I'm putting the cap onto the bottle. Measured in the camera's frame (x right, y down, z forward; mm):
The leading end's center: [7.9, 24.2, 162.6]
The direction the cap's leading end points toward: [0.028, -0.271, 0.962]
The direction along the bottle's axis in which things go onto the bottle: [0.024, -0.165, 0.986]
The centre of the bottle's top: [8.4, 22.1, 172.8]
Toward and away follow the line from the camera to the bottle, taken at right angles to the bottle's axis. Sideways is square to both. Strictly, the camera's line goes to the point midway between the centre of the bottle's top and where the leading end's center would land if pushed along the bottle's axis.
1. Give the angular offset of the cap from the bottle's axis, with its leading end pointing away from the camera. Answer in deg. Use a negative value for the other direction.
-6
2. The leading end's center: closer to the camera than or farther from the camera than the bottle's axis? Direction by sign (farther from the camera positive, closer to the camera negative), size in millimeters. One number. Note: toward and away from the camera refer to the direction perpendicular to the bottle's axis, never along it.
0.3
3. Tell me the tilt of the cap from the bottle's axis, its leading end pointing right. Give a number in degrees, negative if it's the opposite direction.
1
